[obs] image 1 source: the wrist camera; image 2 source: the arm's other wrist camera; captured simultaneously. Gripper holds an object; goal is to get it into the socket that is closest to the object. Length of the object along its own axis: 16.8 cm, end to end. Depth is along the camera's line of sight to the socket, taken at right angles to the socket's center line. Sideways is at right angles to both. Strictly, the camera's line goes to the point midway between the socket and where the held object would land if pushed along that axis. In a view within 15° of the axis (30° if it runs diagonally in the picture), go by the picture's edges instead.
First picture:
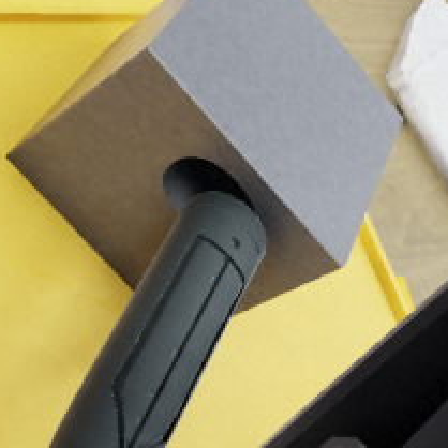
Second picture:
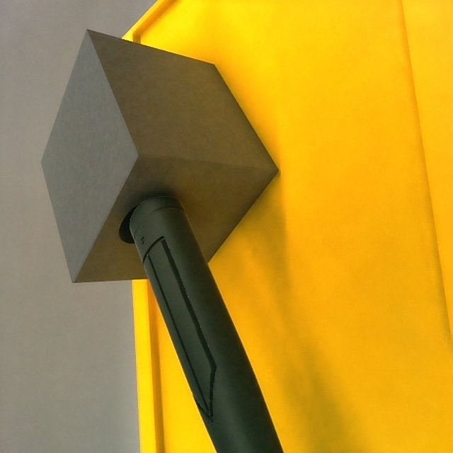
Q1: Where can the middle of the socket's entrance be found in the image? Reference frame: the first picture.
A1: [208, 200]
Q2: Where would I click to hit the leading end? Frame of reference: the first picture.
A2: [228, 221]
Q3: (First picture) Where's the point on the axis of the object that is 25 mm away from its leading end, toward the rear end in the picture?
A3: [183, 304]
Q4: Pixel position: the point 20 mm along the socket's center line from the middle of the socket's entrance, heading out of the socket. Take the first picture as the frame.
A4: [170, 263]
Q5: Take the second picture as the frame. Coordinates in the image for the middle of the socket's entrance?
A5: [148, 222]
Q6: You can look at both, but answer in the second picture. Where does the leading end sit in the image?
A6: [153, 211]
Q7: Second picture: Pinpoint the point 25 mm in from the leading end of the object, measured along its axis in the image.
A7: [181, 281]
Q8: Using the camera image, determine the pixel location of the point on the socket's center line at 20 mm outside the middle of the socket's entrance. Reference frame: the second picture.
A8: [168, 276]
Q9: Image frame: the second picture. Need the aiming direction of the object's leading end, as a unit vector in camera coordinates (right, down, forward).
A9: [-0.38, -0.77, 0.52]
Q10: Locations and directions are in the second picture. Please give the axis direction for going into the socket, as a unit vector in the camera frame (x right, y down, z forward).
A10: [-0.38, -0.77, 0.51]
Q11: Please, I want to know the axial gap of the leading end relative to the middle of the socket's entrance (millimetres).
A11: 0.8
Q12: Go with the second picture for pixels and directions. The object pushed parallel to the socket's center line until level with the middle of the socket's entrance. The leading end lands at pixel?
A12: [153, 209]
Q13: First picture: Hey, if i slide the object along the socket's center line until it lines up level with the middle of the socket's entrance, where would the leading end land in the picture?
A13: [230, 219]
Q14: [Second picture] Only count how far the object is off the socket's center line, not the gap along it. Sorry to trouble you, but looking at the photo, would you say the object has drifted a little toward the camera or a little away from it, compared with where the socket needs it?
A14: toward
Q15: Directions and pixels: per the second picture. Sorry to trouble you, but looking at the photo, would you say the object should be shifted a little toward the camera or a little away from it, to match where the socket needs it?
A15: away
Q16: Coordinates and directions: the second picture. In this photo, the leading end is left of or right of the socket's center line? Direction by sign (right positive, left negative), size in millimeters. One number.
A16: 2.8
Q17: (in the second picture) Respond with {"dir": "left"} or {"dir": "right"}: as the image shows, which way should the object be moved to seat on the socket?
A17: {"dir": "left"}
